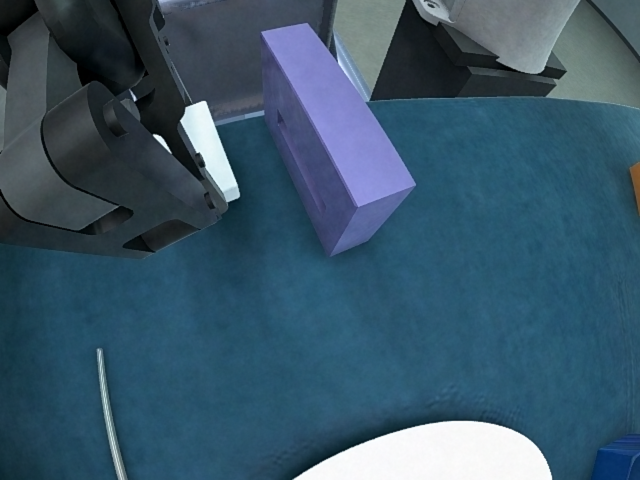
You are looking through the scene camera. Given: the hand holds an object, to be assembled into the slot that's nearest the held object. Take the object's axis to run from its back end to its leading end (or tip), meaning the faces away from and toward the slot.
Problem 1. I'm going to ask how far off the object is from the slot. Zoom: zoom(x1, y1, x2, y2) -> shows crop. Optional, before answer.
zoom(100, 0, 360, 260)
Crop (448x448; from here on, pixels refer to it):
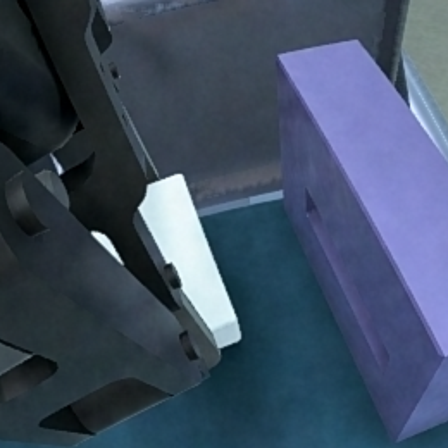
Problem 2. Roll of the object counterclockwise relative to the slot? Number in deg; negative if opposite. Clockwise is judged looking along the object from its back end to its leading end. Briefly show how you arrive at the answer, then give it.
Across its leading end, its midline runs from (184, 184) to (240, 330)
Matched to the slot, that would run from (184, 183) to (240, 331)
So it's rolled about 1° counterclockwise
Answer: 1
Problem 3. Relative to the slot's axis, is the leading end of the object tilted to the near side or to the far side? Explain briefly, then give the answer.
If it were straight, the object would be seen about 89° from end-on
It's seen about 87° from end-on
Its back end leans 89 - 87 = 2° to the near side, so its leading end points to the far side
Answer: far side
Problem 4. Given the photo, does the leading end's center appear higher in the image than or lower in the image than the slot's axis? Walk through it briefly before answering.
Leading end at (209, 249), slot at (342, 275)
Gap along the axis ≈ 31.2 mm
Pushed straight in, it lands at (311, 215)
Its miss has a component of 66.8 px toward the top of the picture
Scale that way ≈ 3.52 px/mm
Offset = 66.8 / 3.52 = 19.0 mm
Answer: higher
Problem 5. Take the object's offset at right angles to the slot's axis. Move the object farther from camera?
No
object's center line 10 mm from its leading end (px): (175, 262)
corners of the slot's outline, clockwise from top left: (305, 186), (390, 357), (383, 375), (305, 213)
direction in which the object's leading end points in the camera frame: [0.90, -0.37, 0.24]
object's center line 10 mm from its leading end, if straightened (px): (175, 262)
